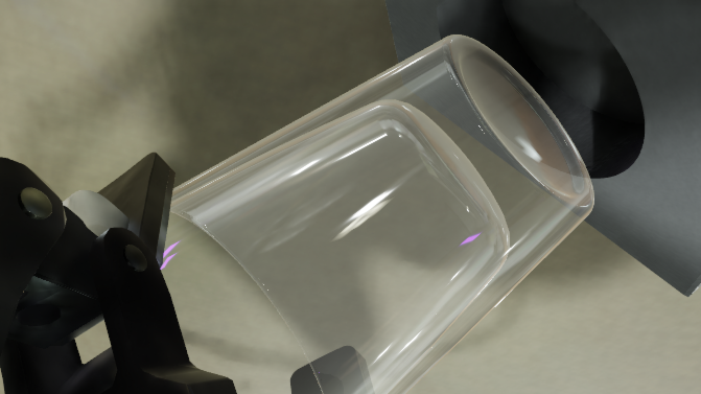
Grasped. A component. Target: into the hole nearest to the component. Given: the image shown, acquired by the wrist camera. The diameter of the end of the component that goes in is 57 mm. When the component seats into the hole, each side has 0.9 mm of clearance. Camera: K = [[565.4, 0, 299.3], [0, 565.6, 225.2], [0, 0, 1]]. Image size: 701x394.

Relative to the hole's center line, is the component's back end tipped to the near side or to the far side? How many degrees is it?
11° to the far side
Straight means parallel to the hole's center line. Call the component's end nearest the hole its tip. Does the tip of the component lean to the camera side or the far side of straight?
It leans to the camera side, by 11°.
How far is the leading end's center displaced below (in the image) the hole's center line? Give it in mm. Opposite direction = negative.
6.3
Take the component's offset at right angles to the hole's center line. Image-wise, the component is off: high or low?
Low
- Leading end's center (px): (517, 123)
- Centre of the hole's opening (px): (527, 79)
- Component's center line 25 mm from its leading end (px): (427, 190)
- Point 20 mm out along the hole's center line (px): (462, 134)
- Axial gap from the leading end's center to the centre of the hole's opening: 8.9 mm
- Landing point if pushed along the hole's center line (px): (546, 99)
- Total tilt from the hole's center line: 12°
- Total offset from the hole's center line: 6.3 mm
